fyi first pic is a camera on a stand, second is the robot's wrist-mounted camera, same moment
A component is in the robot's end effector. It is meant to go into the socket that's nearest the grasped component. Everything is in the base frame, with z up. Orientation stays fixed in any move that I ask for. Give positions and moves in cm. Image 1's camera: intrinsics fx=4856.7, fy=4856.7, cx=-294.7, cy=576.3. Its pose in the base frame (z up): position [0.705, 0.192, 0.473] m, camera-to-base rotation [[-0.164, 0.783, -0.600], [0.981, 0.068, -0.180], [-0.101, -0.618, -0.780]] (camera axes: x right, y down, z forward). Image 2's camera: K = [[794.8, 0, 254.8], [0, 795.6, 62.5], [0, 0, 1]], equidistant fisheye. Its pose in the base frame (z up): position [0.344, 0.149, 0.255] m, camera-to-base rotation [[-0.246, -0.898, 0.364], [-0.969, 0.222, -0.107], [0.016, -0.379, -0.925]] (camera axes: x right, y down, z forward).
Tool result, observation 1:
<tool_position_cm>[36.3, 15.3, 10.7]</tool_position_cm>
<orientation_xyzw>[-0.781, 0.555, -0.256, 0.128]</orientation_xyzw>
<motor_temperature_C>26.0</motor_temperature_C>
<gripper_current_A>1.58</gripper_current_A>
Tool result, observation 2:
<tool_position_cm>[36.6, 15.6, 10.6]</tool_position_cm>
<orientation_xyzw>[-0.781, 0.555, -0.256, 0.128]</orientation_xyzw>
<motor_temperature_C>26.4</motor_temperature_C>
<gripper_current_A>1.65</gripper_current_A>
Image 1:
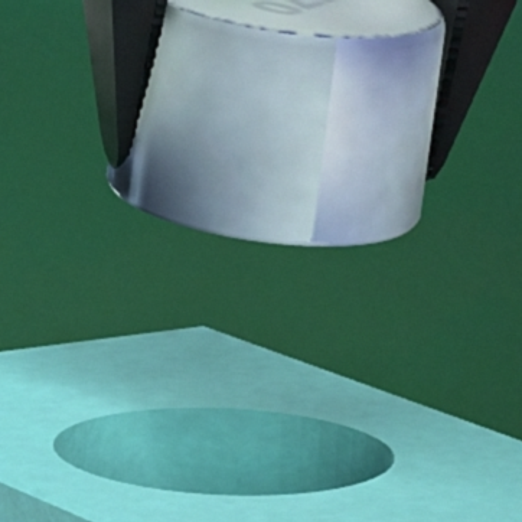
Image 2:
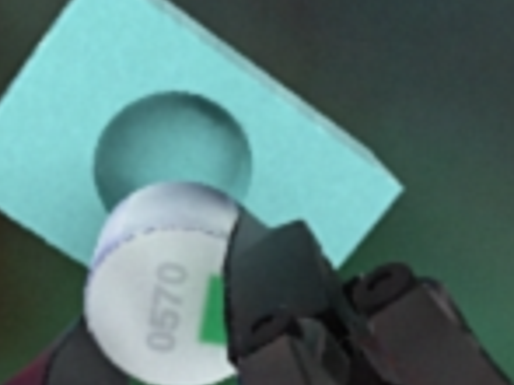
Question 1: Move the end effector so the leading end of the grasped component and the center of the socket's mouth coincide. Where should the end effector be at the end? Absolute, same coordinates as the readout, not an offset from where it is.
[38.8, 15.4, 9.2]
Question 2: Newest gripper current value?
1.65 A
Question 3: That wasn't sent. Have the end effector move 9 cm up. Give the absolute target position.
[36.6, 15.6, 19.6]
